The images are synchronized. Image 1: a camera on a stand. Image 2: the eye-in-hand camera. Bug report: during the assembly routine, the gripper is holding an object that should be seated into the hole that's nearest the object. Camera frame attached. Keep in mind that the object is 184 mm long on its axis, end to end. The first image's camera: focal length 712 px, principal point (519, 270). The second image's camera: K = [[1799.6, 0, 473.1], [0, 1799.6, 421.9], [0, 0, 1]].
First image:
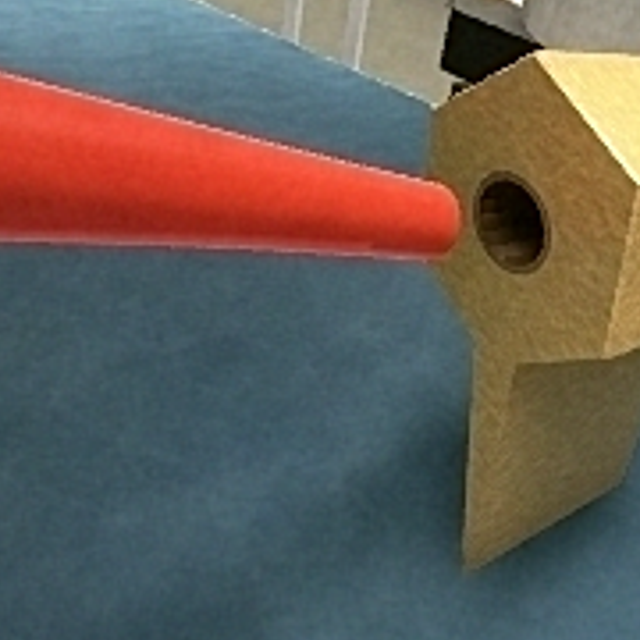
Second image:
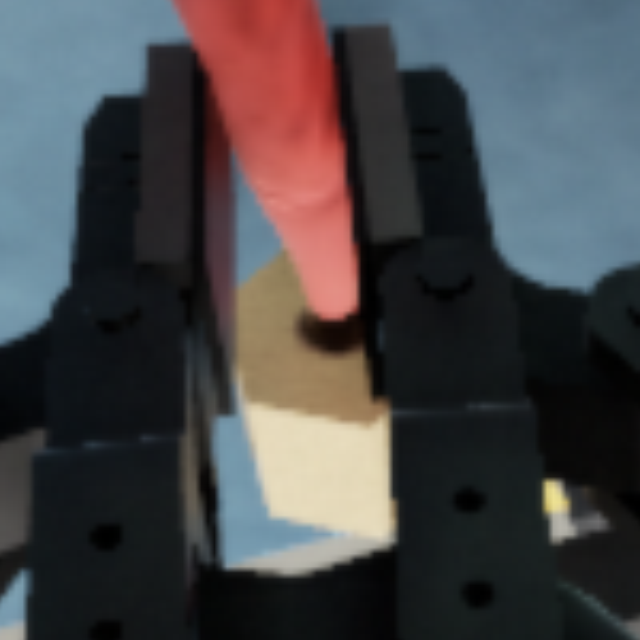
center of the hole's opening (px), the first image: (509, 223)
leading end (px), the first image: (432, 222)
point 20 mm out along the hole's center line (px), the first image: (360, 248)
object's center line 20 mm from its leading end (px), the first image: (259, 195)
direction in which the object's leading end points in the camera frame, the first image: [0.62, 0.06, 0.78]
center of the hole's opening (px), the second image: (337, 325)
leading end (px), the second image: (333, 293)
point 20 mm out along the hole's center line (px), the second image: (328, 251)
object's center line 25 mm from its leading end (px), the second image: (323, 236)
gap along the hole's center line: 11.7 mm
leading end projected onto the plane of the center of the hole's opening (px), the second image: (338, 335)
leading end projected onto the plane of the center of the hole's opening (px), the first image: (513, 209)

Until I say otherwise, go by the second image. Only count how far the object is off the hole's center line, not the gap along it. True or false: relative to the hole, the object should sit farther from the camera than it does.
True

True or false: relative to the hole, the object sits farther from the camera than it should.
False

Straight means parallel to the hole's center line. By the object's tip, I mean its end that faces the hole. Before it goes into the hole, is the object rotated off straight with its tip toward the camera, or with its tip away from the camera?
It's rotated with its tip away from the camera.

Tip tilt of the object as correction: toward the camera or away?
As correction, the tip should be tilted 16° toward the camera.
